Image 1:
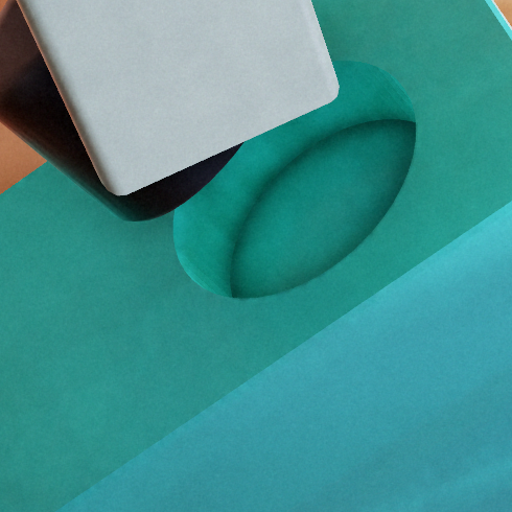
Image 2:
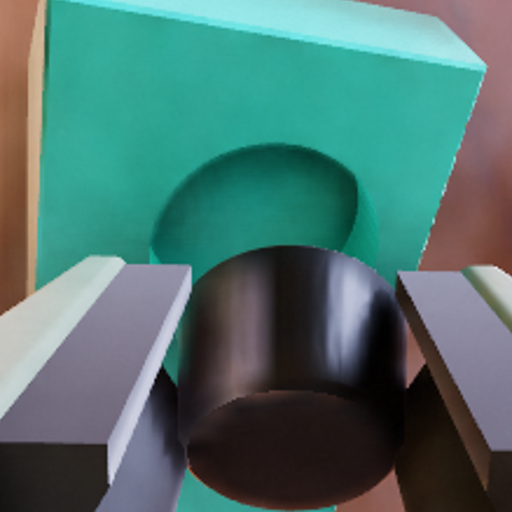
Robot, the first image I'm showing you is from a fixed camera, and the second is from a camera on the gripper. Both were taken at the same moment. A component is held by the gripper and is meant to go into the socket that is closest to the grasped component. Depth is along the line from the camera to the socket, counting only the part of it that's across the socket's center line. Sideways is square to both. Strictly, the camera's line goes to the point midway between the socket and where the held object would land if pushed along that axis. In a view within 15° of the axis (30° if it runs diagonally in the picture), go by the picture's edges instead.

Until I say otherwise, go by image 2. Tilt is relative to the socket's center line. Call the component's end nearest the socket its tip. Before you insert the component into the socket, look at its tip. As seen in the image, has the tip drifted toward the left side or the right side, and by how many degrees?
The right side, 14 degrees
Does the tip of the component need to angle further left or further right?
Further left
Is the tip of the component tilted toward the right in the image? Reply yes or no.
yes
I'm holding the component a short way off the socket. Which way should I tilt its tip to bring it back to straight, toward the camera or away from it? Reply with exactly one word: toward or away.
away
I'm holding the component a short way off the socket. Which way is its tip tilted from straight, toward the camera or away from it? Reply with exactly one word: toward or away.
toward
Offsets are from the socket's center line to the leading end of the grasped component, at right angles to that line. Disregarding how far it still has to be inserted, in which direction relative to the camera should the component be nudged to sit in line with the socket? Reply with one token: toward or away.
toward
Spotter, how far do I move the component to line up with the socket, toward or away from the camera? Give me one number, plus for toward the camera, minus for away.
+2.1 mm
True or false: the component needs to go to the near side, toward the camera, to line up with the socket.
True
